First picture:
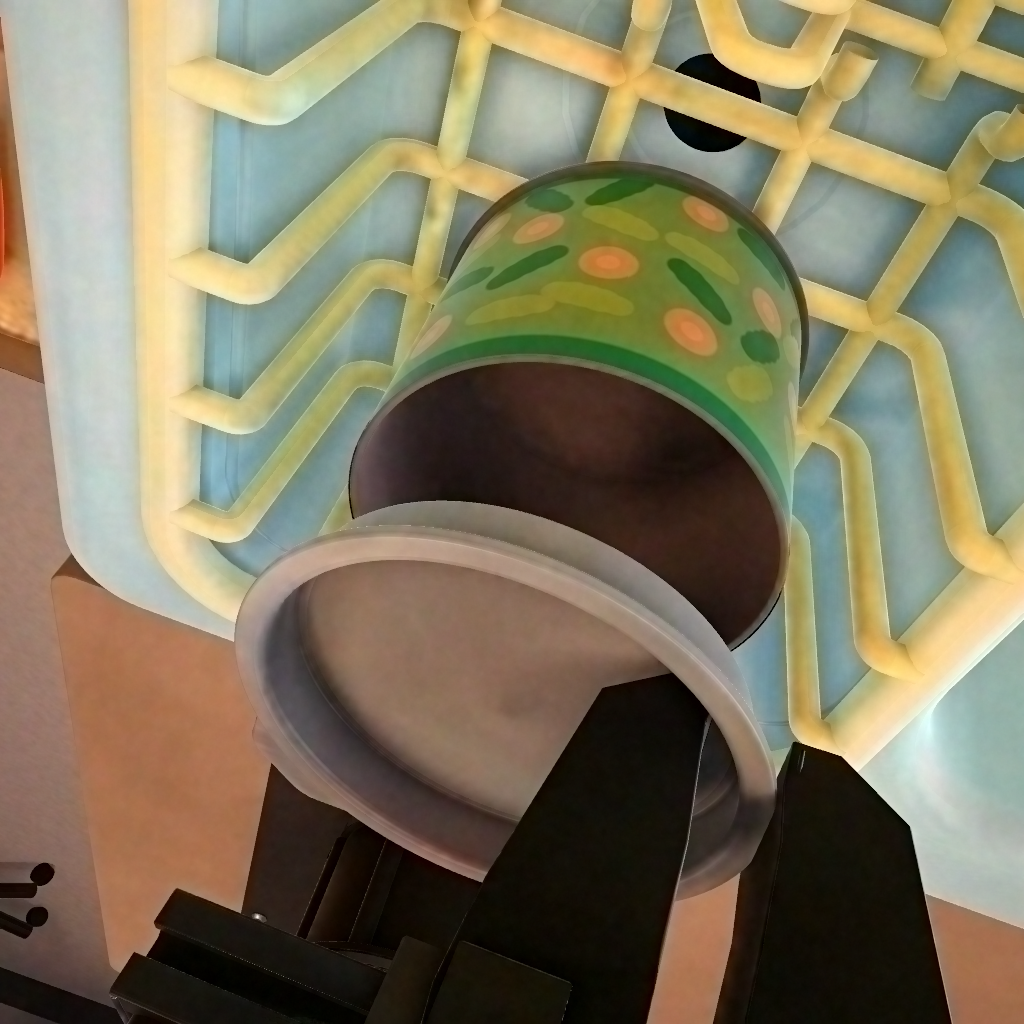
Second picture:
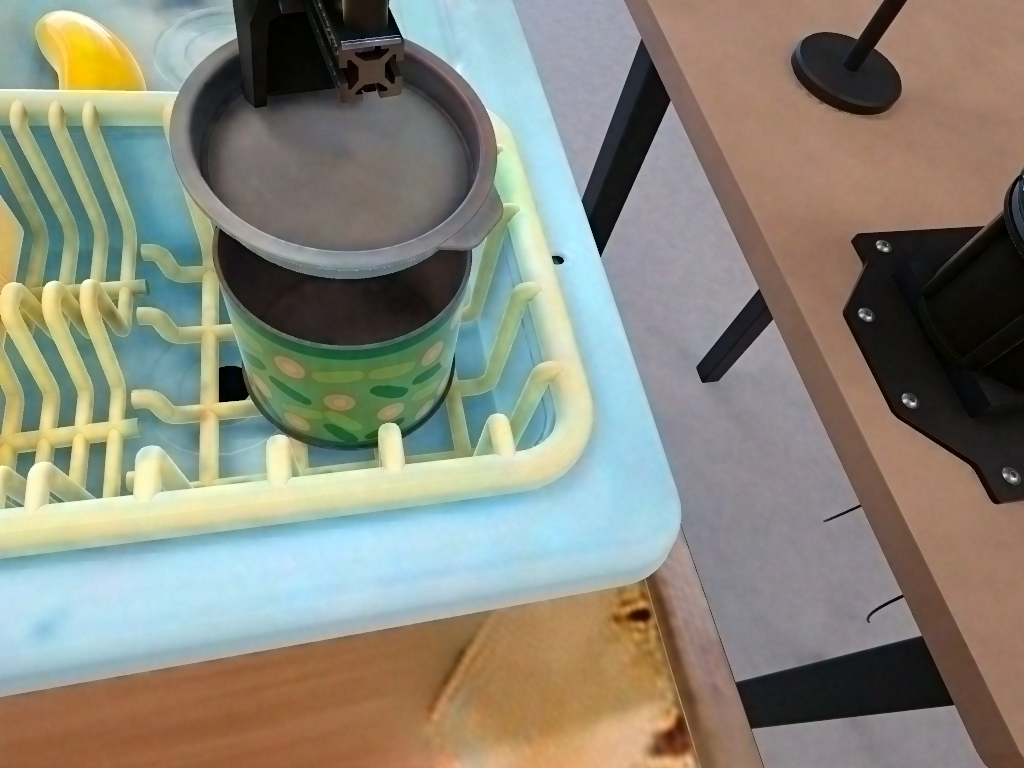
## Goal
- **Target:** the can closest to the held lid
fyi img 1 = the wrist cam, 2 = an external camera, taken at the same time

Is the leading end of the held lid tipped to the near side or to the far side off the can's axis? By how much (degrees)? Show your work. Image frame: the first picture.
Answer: If it were straight, the held lid would be seen about 54° from end-on
It's seen about 54° from end-on
Its tail end leans 54 - 54 = 0°
=> 0°
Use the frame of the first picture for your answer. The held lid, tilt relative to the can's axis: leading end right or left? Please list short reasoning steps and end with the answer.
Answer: Leading end at [513, 682]
10 mm back along its center line: [486, 747]
If it were straight, that would be at [493, 750]
The difference has a component of 7.7 px left
At about 8.55 px/mm, that's 7.7 / 8.55 = 0.9 mm
Its tail end leans asin(0.9 / 10) = 5° that way, so its leading end points right
=> Right
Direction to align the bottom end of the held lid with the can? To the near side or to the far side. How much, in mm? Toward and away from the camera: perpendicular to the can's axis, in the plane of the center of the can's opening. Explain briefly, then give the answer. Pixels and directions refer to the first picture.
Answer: The first picture: leading end at [513, 682], can at [559, 541]
The second picture: leading end at [342, 166], can at [347, 244]
Let g be the gap along the axis, d the offset away from the first picture's camera, and s the offset to the right in the first picture
s ≈ -0.3 mm
In the first picture it looks 18.4 mm out along the axis: 0.72 g + 0.7 d = 18.4
In the second picture it looks -0.3 mm across the axis (right is positive): 0.99 d - 0.14 s = -0.3
Solving: g = 25.9 mm, d = -0.3 mm
=> 0.3 mm to the far side
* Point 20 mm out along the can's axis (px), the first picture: [527, 647]
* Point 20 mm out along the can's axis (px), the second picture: [344, 185]
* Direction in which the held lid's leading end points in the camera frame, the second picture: [-0.20, 0.41, 0.89]
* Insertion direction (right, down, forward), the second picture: [-0.18, 0.49, 0.85]
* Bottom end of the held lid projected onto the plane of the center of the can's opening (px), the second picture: [346, 245]
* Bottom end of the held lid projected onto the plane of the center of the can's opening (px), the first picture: [557, 539]
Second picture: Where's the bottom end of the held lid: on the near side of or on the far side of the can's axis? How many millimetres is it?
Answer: 0.3 mm to the near side
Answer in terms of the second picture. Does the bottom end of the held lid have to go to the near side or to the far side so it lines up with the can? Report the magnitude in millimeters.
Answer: 0.3 mm to the far side
